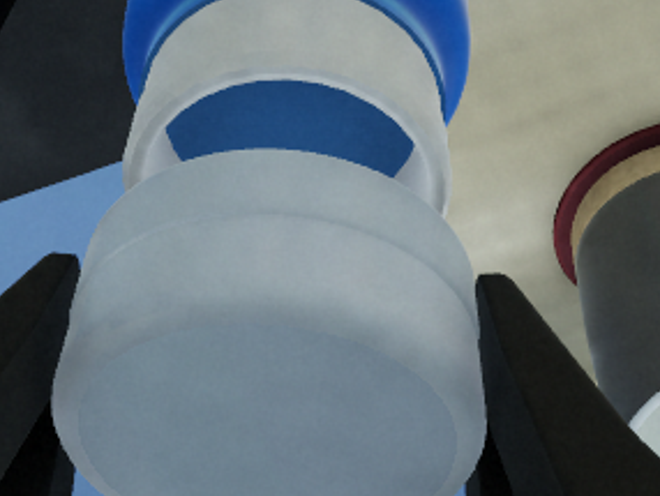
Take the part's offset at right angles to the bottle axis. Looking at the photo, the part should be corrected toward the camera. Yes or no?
Yes
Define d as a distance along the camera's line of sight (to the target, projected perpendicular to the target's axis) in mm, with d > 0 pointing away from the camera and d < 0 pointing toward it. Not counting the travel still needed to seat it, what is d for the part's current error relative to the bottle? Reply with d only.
7.8
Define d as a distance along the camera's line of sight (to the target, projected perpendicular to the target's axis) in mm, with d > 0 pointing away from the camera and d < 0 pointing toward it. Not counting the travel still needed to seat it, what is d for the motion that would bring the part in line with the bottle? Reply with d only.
-7.8
